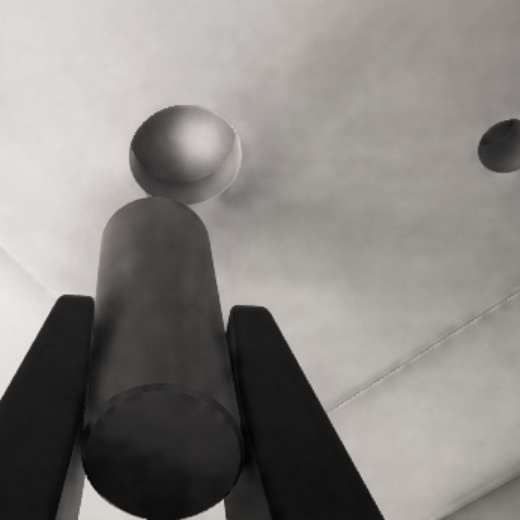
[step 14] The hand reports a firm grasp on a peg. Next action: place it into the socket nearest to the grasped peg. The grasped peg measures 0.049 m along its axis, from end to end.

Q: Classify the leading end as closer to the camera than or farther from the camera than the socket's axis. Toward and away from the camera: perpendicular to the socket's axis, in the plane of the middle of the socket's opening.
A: Farther

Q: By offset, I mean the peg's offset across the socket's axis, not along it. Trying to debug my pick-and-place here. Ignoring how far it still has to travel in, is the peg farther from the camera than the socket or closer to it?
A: Farther

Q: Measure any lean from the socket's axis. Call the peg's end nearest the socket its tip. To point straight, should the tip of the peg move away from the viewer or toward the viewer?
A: toward

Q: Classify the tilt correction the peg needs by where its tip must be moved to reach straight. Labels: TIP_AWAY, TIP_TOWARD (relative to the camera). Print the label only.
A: TIP_TOWARD

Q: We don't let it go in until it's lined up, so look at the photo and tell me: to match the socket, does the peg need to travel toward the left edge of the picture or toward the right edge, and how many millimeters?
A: Toward the right edge, 5.6 mm

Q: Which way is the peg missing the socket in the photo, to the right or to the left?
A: It's missing it to the left.

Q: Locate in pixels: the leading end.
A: (155, 246)

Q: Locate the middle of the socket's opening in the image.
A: (185, 156)

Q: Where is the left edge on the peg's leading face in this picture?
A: (100, 250)

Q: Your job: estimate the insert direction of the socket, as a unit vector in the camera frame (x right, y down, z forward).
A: [0.04, -0.44, 0.90]

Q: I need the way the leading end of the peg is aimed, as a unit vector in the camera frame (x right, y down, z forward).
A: [0.05, -0.33, 0.94]

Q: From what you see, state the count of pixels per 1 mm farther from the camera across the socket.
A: 5.8

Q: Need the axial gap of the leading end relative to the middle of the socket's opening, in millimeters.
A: 13.2 mm

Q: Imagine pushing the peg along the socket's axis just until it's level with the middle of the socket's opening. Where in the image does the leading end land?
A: (153, 202)

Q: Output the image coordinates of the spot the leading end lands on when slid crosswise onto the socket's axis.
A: (189, 197)

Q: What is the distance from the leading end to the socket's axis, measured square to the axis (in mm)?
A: 9.5 mm
